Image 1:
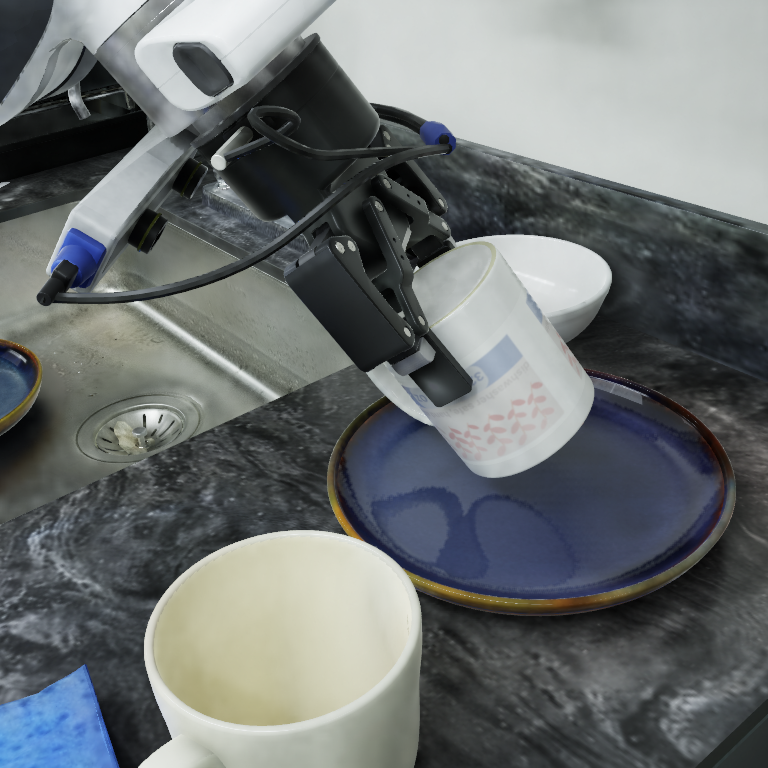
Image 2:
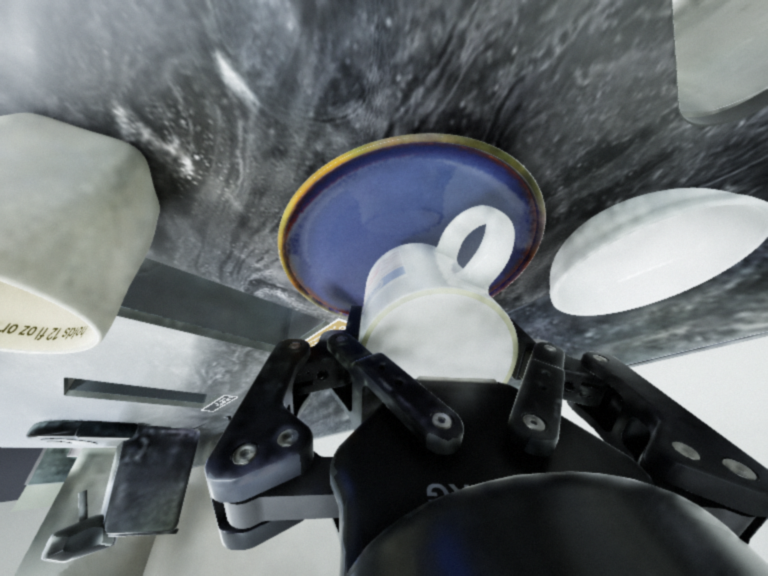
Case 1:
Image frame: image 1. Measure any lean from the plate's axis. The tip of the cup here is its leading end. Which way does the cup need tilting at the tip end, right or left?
Left
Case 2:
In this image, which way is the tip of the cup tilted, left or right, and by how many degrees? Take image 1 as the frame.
Right, 32 degrees
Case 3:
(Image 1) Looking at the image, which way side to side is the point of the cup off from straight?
Right
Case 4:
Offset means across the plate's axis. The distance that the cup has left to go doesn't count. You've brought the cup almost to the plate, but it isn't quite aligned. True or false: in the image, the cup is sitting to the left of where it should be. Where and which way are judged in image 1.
False
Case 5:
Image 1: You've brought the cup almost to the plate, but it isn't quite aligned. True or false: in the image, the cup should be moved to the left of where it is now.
True
